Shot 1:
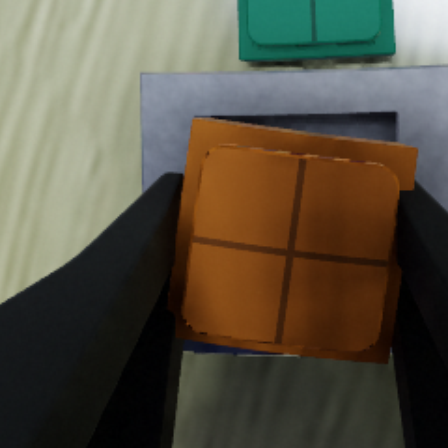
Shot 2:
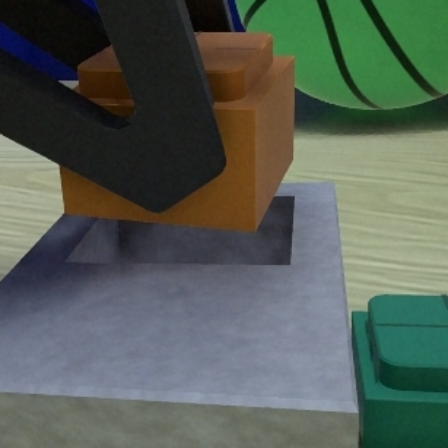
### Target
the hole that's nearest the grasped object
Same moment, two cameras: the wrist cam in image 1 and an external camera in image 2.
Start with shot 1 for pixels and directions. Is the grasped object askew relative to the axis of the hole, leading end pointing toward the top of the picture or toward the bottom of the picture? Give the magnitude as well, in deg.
2° down
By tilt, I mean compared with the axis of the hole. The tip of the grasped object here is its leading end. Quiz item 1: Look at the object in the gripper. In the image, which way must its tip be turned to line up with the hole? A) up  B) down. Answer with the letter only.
A
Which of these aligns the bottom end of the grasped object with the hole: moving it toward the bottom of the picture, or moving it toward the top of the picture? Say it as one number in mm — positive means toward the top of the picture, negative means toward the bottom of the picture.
0.5
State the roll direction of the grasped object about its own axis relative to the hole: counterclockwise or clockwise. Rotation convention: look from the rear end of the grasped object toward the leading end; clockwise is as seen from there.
Clockwise
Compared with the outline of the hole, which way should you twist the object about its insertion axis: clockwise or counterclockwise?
Twist it counterclockwise.
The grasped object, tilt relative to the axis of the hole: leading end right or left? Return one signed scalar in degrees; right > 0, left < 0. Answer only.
-6
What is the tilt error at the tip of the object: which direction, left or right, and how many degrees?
Left, 6°
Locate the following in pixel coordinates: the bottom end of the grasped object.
(290, 226)
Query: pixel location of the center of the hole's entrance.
(297, 216)
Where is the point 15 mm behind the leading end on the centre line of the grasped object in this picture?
(290, 241)
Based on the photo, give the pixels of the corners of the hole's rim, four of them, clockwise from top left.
(193, 115), (398, 111), (403, 312), (200, 312)
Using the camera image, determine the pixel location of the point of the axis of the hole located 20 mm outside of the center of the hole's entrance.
(284, 238)
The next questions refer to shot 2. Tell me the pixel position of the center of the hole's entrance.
(189, 226)
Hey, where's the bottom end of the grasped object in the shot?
(184, 185)
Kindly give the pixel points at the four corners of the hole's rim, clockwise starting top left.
(115, 197), (294, 195), (290, 265), (64, 262)
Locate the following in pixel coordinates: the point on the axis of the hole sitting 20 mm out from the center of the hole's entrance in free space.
(183, 114)
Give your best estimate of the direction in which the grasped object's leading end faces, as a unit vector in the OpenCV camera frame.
[0.08, 0.91, 0.41]
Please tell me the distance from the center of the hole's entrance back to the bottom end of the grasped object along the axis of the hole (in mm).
7.4
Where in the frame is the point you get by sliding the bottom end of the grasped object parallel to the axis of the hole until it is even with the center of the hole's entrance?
(187, 225)
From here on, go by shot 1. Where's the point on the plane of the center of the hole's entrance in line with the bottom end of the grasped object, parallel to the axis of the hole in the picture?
(295, 219)
